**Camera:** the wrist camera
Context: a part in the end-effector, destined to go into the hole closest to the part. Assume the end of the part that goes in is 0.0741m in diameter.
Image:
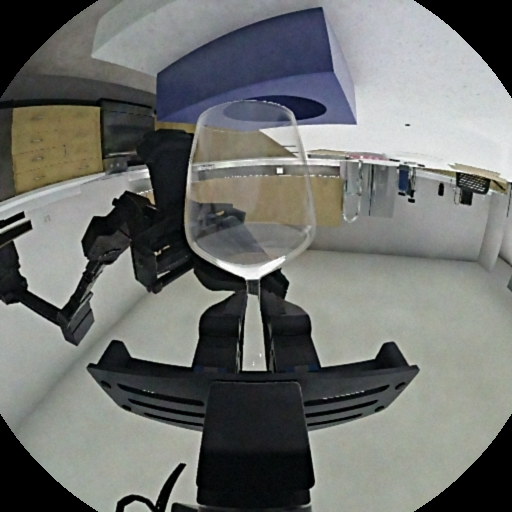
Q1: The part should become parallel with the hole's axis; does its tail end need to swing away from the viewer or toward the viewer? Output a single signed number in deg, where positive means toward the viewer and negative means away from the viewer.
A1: -6
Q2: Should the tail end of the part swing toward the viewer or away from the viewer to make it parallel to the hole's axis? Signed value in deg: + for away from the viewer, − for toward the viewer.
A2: 6
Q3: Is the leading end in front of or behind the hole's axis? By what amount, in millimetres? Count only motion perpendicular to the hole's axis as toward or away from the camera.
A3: Can't tell exactly from this view: somewhere between 25.0 mm in front and 13.0 mm in front. I'd look again from closer, or from another side.
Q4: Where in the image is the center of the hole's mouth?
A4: (274, 111)
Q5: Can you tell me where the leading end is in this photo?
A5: (245, 118)
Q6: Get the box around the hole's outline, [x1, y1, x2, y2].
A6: [223, 95, 326, 121]
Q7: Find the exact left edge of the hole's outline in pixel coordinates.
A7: (223, 114)
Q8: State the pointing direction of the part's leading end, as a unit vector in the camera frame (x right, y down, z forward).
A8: [-0.05, -0.95, -0.31]
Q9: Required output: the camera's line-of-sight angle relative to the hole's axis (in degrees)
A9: 75
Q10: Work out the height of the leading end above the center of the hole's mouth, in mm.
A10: 9.2
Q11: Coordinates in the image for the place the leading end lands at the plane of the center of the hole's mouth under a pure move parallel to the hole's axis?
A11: (245, 106)
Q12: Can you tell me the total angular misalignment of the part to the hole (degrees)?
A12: 6
